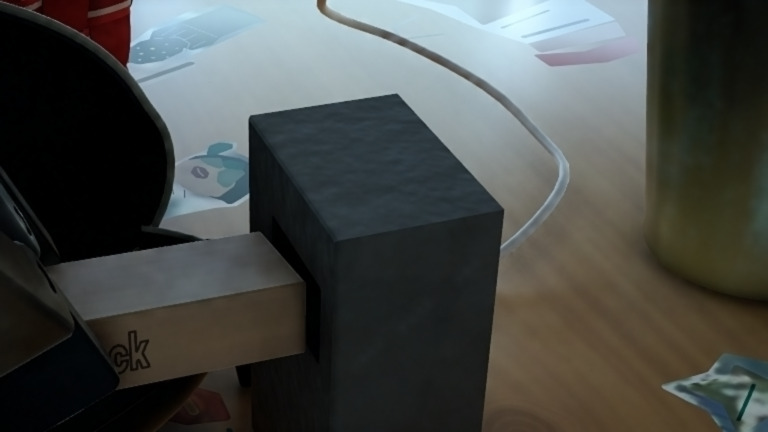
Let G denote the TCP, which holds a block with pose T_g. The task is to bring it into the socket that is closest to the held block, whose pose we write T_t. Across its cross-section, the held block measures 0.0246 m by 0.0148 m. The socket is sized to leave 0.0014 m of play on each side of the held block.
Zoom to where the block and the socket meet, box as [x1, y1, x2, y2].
[60, 22, 470, 432]
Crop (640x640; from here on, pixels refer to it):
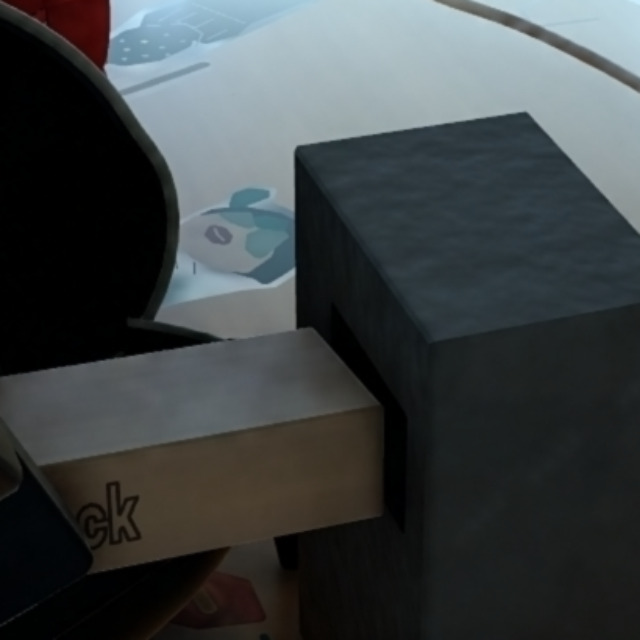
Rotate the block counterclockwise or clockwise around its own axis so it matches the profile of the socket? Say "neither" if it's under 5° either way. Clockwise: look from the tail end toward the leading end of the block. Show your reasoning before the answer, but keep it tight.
Across its leading end, its midline runs from (348, 363) to (348, 471)
Matched to the socket, that would run from (351, 367) to (345, 467)
So it's rolled about 7° counterclockwise
Answer: Clockwise
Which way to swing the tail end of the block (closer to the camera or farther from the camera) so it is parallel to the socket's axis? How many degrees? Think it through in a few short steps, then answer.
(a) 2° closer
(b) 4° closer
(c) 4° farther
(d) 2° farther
Leading end at (348, 418)
30 mm back along its center line: (109, 461)
If it were straight, that would be at (107, 466)
The difference has a component of 1.9 px closer to the camera
At about 1.41 px/mm, that's 1.9 / 1.41 = 1.3 mm
Its tail end leans asin(1.3 / 30) = 2° that way, so its leading end points farther from the camera
Answer: d
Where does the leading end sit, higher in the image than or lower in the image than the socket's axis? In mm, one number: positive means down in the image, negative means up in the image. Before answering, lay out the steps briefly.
Leading end at (348, 418), socket at (367, 415)
Gap along the axis ≈ 2.5 mm
Pushed straight in, it lands at (367, 414)
Its miss has a component of 1.0 px up in the image
Scale that way ≈ 8.11 px/mm
Offset = 1.0 / 8.11 = 0.1 mm
Answer: -0.1
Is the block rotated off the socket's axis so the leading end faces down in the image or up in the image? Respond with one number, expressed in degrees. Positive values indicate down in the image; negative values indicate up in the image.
1
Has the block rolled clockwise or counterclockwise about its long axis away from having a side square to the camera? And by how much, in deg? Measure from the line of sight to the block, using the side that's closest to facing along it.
Clockwise, 29°
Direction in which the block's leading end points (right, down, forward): [0.91, -0.15, 0.39]
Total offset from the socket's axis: 0.2 mm
